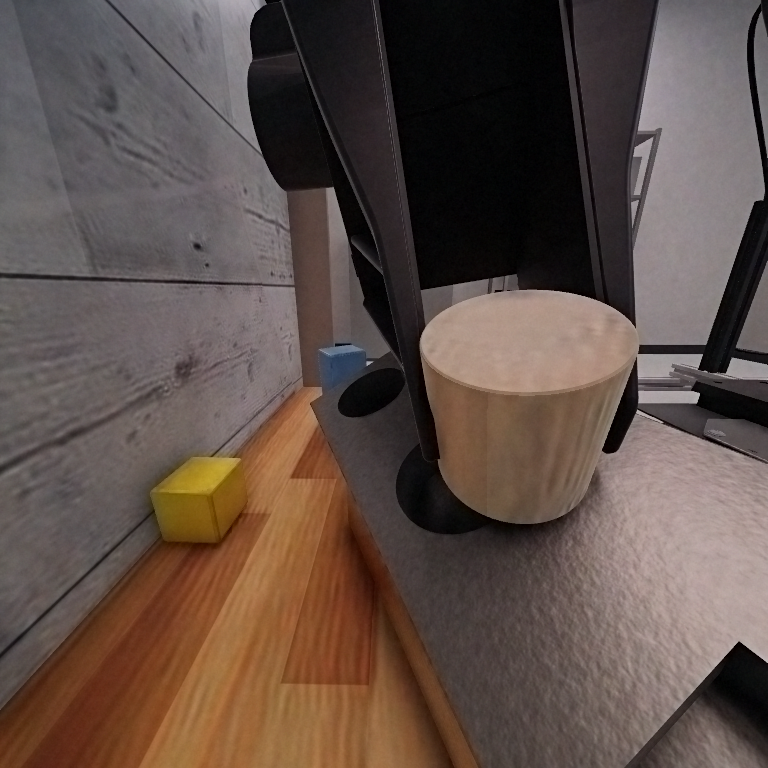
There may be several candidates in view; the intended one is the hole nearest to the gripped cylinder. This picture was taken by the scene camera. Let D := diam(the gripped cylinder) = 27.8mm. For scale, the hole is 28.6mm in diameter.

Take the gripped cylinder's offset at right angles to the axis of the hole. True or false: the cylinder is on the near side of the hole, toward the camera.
True

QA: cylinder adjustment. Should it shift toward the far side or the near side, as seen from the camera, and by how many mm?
Far side, 4.6 mm

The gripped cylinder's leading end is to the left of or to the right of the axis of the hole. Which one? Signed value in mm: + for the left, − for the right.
-12.1

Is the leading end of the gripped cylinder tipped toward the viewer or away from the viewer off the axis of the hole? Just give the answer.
away

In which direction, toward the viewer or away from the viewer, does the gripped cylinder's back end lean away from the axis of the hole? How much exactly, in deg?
toward, 5.4 degrees

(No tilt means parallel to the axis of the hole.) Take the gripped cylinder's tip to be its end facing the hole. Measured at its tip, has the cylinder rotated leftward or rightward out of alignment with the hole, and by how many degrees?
Leftward, 11.6°

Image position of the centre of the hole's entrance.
[452, 473]

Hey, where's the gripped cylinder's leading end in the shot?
[507, 457]

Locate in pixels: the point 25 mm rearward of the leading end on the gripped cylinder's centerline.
[514, 355]

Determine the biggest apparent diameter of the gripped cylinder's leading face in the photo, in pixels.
153 px

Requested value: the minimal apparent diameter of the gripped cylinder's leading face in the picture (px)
112 px

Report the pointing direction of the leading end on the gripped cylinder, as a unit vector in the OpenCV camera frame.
[0.21, 0.77, 0.60]

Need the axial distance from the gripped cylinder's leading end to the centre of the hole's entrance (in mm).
5.1 mm

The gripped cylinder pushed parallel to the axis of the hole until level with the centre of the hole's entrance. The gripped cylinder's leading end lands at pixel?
[512, 472]

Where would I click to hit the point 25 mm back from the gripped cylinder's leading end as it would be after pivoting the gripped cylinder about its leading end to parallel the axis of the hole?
[476, 357]
